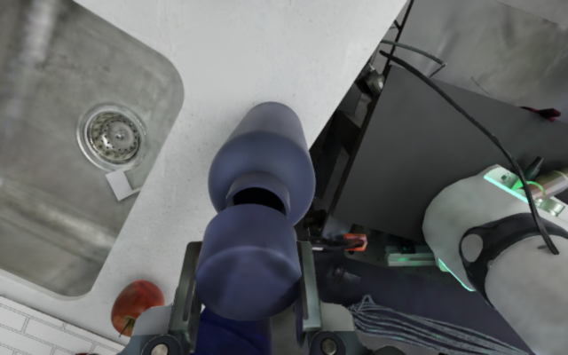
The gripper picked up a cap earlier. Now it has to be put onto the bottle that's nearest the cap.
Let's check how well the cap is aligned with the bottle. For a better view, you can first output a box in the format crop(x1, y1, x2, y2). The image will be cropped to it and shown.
crop(100, 140, 280, 320)
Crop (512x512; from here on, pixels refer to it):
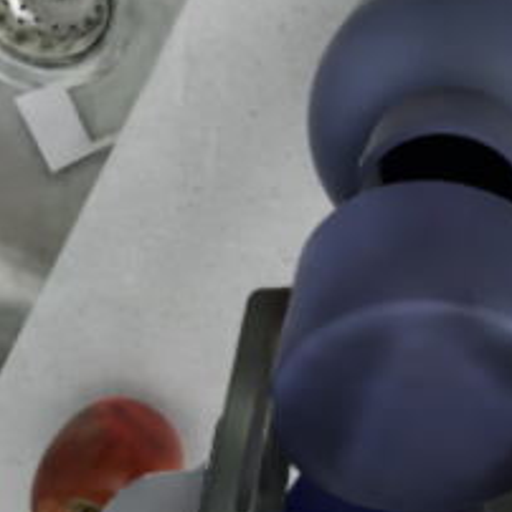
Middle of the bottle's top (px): [444, 213]
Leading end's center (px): [429, 283]
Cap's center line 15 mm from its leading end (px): [426, 352]
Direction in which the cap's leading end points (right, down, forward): [-0.06, -0.52, 0.85]
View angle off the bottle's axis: 27 degrees
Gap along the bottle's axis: 24.9 mm
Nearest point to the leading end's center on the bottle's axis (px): [431, 282]
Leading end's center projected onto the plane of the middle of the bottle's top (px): [443, 214]
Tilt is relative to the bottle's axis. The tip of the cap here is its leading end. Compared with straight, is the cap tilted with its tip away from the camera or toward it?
It's tilted with its tip toward the camera.
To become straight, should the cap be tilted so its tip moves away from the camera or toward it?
It should be tilted so its tip moves away from the camera.
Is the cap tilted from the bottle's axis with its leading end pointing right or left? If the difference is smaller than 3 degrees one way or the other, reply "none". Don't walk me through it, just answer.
Left
